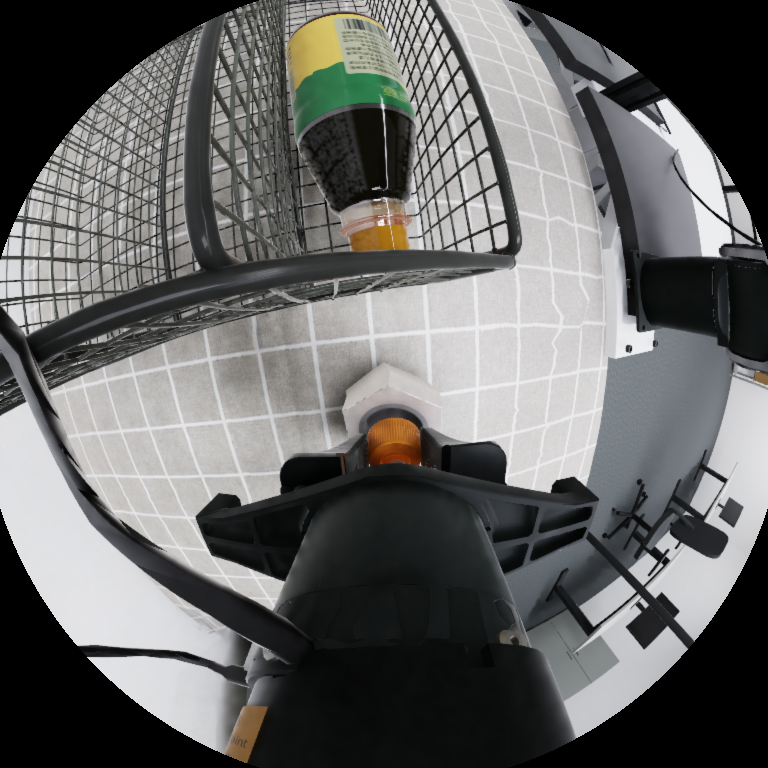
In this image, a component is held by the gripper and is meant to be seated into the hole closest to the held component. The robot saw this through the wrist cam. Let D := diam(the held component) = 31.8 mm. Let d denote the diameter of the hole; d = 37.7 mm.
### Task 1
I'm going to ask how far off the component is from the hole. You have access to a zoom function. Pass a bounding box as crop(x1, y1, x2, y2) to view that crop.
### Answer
crop(320, 370, 440, 490)
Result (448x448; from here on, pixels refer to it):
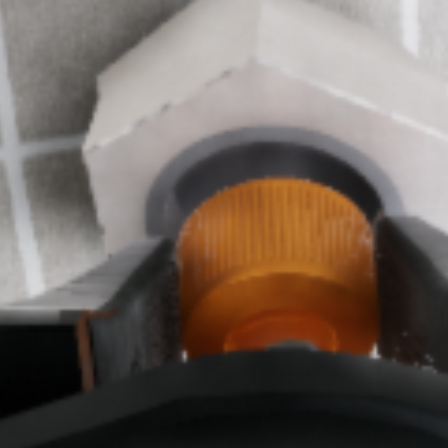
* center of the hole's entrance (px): (274, 229)
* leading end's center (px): (275, 252)
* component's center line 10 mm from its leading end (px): (278, 296)
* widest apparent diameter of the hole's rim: 224 px
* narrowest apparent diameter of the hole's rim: 163 px
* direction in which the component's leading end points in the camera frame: [-0.02, -0.53, 0.85]
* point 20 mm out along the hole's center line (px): (267, 317)
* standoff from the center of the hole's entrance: 7 mm
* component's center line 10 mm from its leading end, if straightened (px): (271, 296)
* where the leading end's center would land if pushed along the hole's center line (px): (277, 222)
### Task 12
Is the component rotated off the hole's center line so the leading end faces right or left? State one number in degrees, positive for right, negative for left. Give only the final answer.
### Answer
-6
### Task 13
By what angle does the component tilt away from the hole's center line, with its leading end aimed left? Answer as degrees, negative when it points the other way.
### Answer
6
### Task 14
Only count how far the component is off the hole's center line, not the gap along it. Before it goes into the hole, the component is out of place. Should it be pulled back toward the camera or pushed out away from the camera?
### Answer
Pushed out
